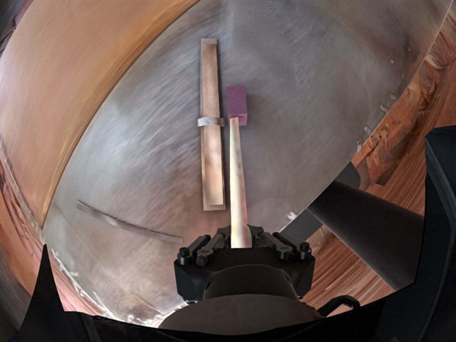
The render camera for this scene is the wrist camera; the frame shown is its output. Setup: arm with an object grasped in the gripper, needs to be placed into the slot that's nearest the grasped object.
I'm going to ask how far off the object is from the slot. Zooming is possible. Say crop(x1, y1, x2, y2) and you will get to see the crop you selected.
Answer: crop(180, 70, 280, 170)
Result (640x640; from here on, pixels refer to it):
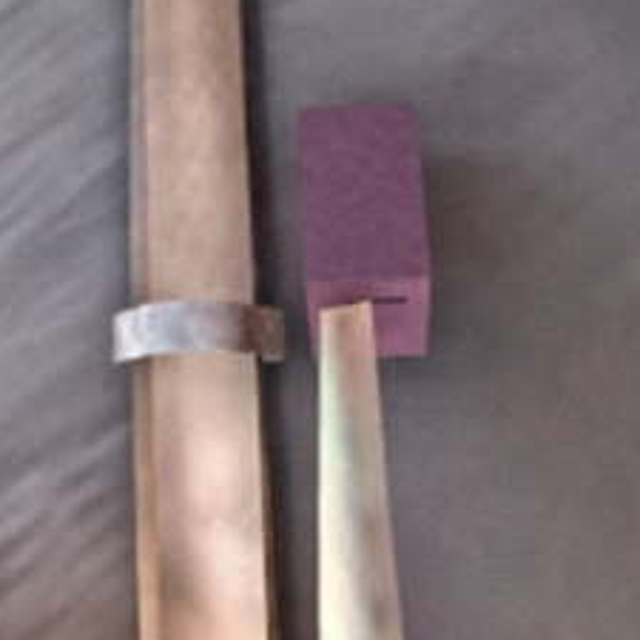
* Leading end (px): (345, 305)
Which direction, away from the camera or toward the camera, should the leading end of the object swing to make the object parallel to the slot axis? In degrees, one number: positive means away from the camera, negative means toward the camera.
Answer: -9
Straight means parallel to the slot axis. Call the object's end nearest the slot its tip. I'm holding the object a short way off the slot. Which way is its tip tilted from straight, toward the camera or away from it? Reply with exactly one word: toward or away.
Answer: away
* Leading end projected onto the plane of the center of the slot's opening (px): (345, 301)
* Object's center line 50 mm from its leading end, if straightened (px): (355, 505)
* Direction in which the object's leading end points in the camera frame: [-0.02, -0.92, 0.39]
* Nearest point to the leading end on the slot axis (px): (376, 305)
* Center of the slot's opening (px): (376, 301)
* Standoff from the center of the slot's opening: 1 mm
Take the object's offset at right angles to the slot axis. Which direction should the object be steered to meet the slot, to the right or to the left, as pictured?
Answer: It should be steered to the right.
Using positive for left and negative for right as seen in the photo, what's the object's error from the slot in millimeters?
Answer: +7 mm
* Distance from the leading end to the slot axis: 7 mm
